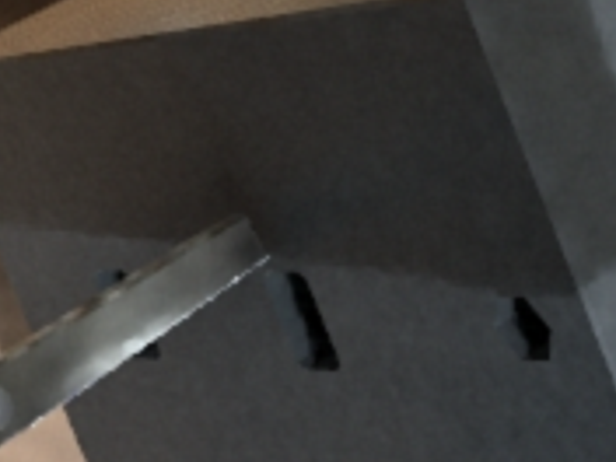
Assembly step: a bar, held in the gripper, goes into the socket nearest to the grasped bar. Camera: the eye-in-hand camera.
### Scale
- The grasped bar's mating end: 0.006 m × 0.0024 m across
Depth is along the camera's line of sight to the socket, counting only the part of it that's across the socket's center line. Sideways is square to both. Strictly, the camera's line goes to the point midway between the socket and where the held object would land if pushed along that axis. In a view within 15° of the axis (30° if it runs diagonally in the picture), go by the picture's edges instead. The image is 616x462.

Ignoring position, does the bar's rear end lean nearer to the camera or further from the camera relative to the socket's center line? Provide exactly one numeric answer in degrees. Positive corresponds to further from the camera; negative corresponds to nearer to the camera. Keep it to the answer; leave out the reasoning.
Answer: -1
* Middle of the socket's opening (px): x=301, y=320
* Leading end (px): x=253, y=234
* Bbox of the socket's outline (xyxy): [259, 271, 343, 371]
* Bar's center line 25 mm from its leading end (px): x=49, y=361
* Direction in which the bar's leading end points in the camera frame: [0.79, -0.39, 0.47]
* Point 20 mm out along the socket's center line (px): x=138, y=421
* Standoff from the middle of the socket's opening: 1 mm
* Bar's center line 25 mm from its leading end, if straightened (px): x=44, y=357
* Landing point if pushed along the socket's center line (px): x=262, y=229
